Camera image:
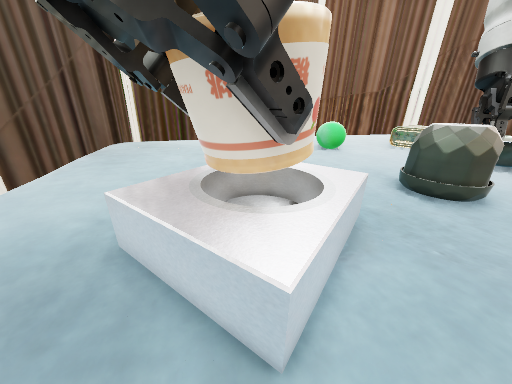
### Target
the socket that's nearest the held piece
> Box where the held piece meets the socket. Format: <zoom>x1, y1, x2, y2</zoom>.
<zoom>200, 100, 420, 320</zoom>
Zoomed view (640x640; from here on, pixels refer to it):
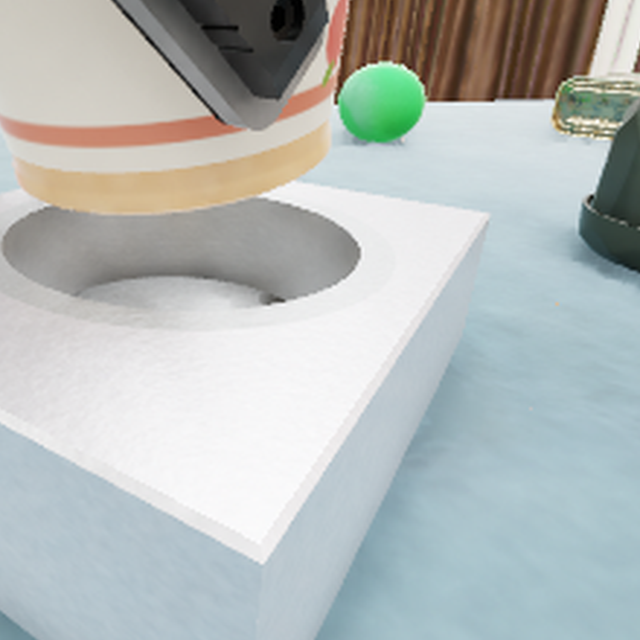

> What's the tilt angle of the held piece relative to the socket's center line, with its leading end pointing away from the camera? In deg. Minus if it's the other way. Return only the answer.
7

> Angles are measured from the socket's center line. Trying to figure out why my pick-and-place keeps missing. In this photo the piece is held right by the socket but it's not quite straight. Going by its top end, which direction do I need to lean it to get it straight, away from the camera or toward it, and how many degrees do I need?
Away from the camera, 7°

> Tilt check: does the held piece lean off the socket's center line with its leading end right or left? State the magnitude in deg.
Right, 7°

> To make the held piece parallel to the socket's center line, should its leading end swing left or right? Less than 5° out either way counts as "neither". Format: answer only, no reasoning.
Left

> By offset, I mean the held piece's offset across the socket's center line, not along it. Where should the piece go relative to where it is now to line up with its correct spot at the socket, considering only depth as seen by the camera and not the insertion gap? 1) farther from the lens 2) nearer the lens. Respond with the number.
2

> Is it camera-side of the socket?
No.

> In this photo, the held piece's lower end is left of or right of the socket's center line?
Left
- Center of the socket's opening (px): (180, 233)
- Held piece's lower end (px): (171, 151)
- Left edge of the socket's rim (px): (7, 229)
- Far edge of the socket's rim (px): (180, 188)
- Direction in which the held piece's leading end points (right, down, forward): [0.11, 0.87, 0.48]
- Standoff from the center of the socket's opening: 18.9 mm
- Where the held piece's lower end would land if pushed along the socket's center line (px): (169, 226)
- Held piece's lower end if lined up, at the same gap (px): (182, 156)
